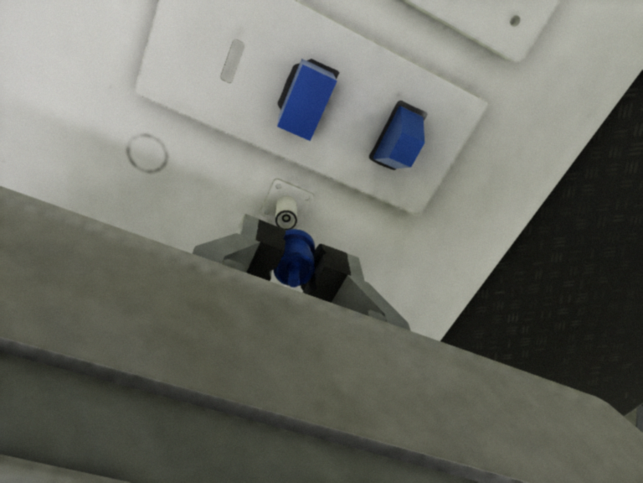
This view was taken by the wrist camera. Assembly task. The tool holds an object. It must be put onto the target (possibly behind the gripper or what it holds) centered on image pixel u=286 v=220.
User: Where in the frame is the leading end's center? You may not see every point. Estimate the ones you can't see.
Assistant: [294, 246]

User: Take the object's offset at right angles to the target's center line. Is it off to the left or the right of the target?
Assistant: right

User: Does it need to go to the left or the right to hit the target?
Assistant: left

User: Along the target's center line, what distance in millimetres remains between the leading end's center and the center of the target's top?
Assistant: 16.4 mm

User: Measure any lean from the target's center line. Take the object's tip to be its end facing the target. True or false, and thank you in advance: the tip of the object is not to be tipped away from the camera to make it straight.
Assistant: False

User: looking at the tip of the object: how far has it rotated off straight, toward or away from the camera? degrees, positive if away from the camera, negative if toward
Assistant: -2°

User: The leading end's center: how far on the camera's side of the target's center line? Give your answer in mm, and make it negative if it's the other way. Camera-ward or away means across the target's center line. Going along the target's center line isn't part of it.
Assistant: -2.2

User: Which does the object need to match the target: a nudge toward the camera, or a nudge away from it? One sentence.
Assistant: It needs a nudge toward the camera.

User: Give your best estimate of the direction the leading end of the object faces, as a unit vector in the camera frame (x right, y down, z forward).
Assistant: [-0.04, -0.51, 0.86]

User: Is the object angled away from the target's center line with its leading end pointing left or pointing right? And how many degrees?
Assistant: Right, 1 deg

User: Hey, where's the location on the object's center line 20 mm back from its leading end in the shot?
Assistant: [293, 279]

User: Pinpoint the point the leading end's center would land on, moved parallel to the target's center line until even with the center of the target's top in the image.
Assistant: [294, 225]

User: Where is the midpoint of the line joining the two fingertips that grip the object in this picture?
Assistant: [293, 250]

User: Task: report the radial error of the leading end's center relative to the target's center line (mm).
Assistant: 3.8 mm
